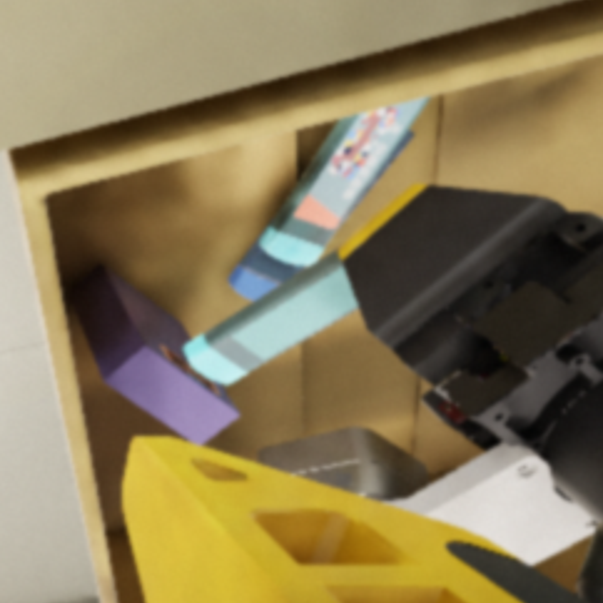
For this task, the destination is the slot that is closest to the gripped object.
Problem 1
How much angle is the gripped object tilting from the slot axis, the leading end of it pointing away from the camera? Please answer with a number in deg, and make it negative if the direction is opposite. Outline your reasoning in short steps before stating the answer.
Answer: If it were straight, the gripped object would be seen about 78° from end-on
It's seen about 70° from end-on
Its rear end leans 78 - 70 = 8° nearer to the camera, so its leading end points further from the camera
Final answer: +8
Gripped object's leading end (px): [199, 369]
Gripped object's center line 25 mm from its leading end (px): [244, 341]
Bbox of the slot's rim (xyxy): [164, 347, 216, 393]
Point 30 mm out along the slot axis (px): [240, 330]
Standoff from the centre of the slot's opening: 3.7 mm
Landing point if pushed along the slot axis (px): [193, 374]
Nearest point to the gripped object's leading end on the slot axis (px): [196, 365]
